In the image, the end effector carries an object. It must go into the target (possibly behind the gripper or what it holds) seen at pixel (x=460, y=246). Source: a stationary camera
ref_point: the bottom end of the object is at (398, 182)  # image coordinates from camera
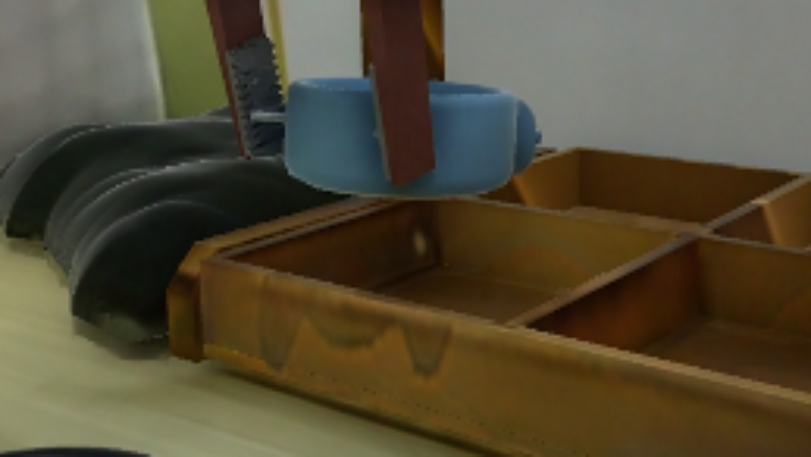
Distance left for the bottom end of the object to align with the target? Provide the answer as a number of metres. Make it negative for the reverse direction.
-0.0229
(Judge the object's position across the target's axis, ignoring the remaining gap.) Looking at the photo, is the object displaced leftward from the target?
Yes
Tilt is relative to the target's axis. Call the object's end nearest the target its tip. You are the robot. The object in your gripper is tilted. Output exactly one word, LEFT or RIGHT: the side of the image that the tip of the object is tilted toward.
LEFT
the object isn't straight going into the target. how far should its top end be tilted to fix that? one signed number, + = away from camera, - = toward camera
-4°
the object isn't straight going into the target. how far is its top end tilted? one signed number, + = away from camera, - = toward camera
+4°
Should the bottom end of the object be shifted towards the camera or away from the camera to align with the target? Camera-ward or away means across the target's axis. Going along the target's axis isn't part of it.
Towards
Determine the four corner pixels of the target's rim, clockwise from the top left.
(222, 258), (431, 194), (684, 234), (504, 323)
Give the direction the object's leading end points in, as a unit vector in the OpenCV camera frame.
[-0.06, 1.00, 0.08]
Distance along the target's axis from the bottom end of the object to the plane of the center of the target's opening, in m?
0.0198 m
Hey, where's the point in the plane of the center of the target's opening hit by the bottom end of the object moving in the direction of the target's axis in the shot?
(399, 233)
